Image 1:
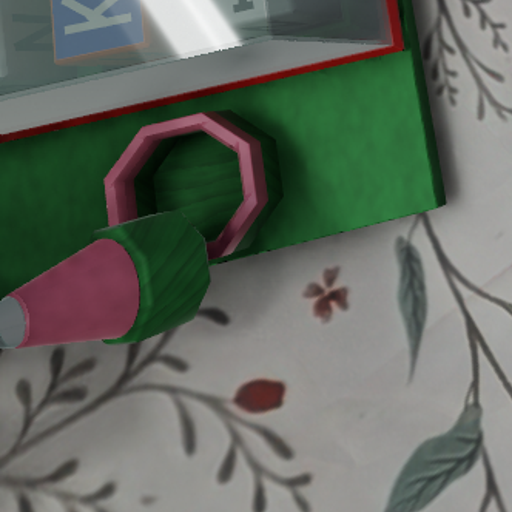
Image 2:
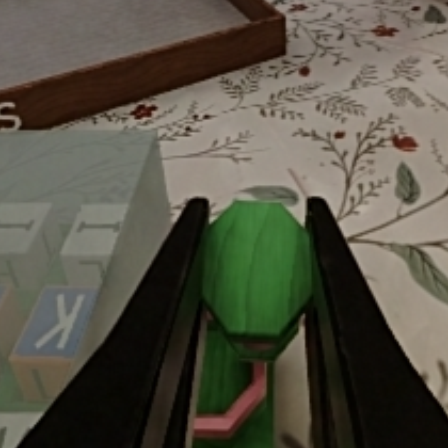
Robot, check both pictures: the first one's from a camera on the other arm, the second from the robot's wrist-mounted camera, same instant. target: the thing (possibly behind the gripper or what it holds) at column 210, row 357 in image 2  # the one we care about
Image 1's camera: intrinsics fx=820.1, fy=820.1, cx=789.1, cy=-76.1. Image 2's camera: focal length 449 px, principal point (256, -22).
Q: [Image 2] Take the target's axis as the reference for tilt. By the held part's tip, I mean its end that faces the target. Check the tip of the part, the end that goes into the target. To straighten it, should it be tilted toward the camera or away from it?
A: Toward the camera
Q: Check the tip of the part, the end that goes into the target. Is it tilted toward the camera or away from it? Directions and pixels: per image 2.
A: Away from it
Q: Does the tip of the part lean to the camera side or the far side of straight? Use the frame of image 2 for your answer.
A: It leans to the far side, by 25°.
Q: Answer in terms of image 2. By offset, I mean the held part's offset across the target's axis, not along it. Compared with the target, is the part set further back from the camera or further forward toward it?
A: Further back
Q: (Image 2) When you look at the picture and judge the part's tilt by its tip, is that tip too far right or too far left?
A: The tip is too far right.
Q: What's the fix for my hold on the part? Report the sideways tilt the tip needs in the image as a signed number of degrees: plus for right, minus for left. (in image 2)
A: -2°
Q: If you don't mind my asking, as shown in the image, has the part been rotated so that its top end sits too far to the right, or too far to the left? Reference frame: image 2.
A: Its top end sits 2° too far to the left.
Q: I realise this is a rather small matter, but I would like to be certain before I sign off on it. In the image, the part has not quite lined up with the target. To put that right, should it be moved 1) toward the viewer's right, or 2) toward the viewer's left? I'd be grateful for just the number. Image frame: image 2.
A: 2
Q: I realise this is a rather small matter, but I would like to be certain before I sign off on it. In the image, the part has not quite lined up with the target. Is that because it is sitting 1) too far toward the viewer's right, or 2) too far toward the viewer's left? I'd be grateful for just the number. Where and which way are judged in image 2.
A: 1
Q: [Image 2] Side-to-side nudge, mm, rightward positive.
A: -15.3 mm
